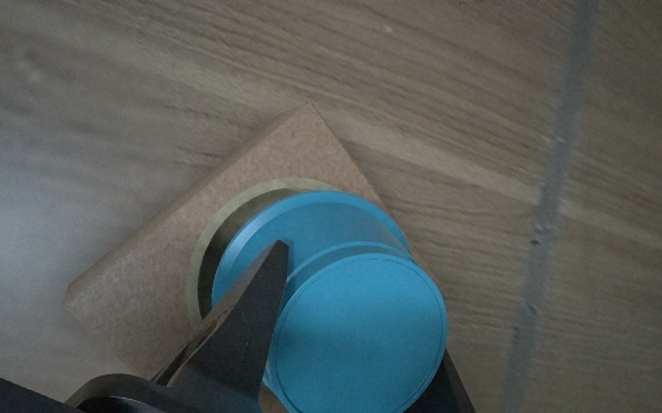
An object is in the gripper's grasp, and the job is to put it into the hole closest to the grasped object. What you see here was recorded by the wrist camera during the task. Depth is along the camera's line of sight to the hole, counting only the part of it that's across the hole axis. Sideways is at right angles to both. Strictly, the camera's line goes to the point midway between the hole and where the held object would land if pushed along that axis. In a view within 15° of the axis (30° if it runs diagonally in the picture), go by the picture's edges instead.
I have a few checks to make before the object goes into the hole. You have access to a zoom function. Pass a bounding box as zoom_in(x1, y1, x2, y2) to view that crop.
zoom_in(170, 83, 500, 413)
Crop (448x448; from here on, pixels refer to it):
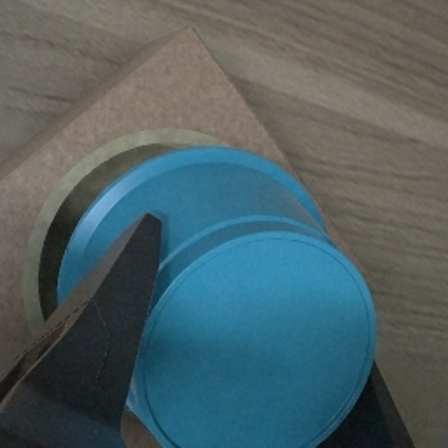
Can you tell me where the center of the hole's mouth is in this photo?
(170, 272)
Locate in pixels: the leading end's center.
(201, 285)
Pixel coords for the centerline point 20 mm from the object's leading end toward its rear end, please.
(227, 314)
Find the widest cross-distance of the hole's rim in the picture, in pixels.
264
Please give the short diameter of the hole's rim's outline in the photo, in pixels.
239
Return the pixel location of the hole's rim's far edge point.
(270, 318)
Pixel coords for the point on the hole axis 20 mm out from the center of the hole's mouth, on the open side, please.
(196, 284)
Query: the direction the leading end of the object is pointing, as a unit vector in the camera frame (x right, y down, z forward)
[-0.33, -0.19, 0.92]
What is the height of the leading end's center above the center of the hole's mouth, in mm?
26.3
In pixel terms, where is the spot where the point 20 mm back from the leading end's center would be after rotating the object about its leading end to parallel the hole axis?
(234, 300)
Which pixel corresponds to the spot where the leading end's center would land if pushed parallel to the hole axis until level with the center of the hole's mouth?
(166, 269)
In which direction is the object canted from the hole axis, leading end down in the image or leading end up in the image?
Up
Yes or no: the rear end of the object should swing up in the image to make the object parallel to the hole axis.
Yes
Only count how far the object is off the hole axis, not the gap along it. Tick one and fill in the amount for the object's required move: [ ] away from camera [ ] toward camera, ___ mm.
Away from camera, 1.4 mm
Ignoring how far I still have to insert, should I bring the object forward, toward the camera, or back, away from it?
I should bring it back.
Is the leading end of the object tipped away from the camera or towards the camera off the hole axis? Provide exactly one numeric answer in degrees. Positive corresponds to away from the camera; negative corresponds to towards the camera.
0.4
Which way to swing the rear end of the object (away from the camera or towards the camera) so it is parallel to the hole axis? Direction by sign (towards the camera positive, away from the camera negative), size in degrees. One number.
-0.4
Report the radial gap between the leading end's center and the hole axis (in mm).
1.5
